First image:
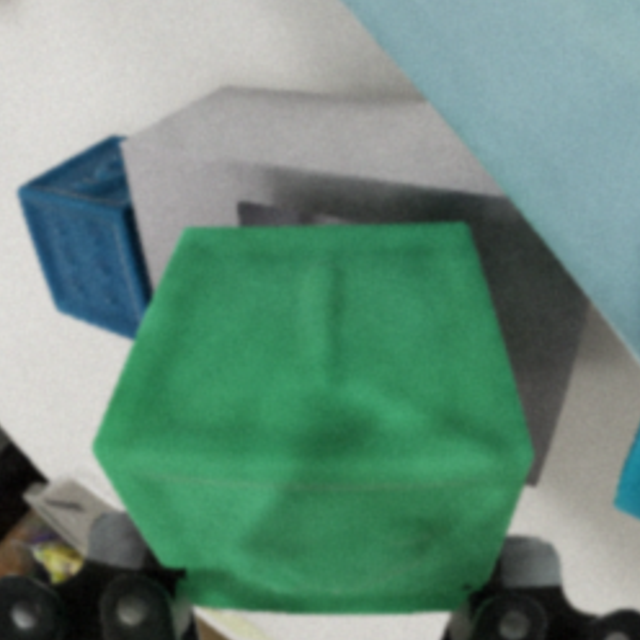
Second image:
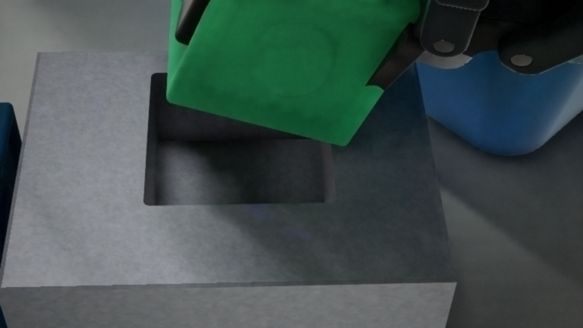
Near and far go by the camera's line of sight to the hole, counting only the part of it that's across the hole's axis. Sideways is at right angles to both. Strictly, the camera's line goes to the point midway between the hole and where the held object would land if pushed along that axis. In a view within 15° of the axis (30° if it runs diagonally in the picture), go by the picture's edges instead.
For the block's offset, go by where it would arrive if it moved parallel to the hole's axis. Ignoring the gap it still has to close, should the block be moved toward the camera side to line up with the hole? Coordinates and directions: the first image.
No
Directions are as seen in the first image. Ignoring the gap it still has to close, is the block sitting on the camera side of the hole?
Yes
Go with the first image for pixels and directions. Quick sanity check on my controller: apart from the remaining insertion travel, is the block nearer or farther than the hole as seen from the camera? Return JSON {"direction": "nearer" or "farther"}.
{"direction": "nearer"}
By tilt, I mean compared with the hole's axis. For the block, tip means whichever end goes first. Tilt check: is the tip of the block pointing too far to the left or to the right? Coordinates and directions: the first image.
left
